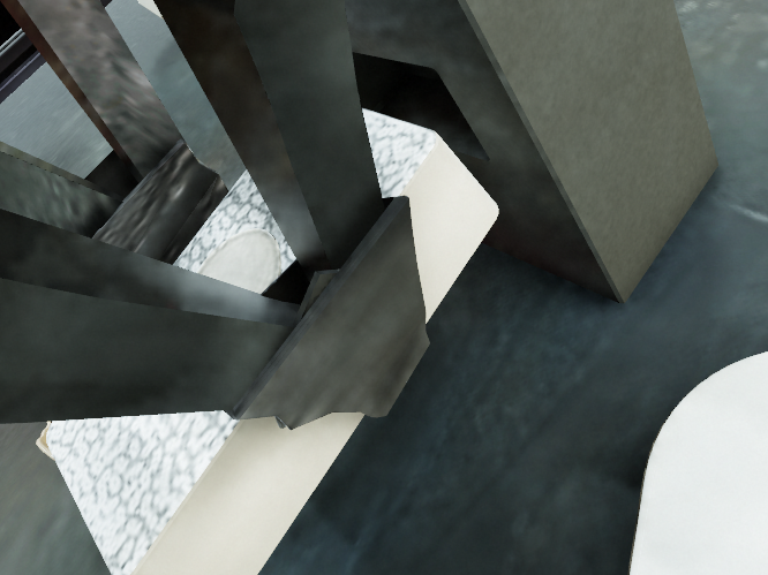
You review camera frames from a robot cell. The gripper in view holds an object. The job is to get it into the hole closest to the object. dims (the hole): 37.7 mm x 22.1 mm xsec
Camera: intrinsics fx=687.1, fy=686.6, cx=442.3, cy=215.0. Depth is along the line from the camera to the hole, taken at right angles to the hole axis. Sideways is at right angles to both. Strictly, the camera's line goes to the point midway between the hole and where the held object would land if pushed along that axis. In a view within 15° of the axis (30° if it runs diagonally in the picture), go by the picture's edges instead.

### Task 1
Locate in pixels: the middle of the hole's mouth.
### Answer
(395, 99)
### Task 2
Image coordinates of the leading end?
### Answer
(402, 145)
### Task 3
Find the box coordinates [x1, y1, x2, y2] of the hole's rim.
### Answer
[306, 42, 492, 162]
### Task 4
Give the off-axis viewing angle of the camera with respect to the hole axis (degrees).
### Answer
70
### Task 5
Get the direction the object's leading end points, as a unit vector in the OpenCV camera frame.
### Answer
[0.56, -0.80, 0.20]
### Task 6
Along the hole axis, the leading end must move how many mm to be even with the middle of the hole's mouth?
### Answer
8.3 mm
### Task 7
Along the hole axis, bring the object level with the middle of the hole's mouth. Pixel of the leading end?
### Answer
(432, 111)
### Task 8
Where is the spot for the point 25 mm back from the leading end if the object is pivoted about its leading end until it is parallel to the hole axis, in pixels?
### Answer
(304, 259)
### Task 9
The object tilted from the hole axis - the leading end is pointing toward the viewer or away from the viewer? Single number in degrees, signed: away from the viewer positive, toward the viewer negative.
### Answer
-4
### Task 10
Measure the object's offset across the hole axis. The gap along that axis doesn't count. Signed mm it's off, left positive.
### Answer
-6.2 mm
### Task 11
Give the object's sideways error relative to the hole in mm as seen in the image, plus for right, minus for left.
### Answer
+6.2 mm
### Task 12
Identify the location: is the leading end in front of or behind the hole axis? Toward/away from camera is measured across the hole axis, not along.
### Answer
in front
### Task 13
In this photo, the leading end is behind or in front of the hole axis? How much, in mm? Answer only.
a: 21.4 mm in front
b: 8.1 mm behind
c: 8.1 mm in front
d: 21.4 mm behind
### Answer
c
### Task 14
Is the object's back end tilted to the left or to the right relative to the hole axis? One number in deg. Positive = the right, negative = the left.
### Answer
4
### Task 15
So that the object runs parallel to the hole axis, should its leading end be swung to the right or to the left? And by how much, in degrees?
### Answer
4 degrees right
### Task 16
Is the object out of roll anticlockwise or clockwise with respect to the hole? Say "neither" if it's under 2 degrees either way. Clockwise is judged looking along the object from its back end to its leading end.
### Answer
neither
